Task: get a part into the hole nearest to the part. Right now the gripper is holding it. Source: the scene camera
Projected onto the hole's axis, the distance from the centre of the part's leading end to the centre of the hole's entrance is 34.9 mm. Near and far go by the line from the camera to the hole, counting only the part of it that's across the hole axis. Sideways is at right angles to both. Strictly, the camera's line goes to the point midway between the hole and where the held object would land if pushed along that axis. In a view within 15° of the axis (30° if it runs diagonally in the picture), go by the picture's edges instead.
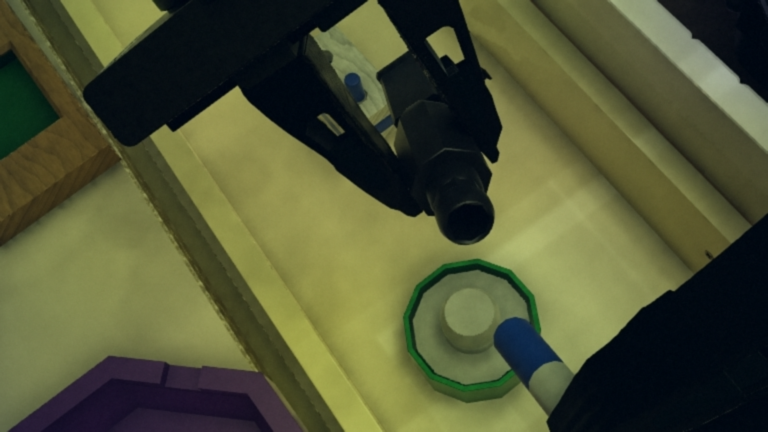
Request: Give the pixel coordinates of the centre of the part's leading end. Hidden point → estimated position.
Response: (510, 333)

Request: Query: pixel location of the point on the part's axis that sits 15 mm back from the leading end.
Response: (544, 374)

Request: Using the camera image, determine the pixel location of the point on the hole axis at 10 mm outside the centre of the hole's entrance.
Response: (478, 247)

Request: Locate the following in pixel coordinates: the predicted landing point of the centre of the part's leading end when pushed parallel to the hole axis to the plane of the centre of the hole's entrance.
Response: (470, 240)

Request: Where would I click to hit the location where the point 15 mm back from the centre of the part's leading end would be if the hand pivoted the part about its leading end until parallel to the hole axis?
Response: (531, 382)

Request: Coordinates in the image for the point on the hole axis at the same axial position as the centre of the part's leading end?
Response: (508, 314)

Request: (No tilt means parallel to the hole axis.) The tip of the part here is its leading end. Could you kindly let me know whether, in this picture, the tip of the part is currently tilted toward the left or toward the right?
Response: The tip is tilted toward the left.

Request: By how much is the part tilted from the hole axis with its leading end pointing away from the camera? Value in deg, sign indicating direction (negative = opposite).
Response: 1.1

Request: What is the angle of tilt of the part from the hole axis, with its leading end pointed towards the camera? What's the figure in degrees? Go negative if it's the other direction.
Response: -1.1

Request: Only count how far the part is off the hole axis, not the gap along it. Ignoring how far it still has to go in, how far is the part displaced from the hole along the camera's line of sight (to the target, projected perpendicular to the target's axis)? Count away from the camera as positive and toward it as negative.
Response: +4.9 mm
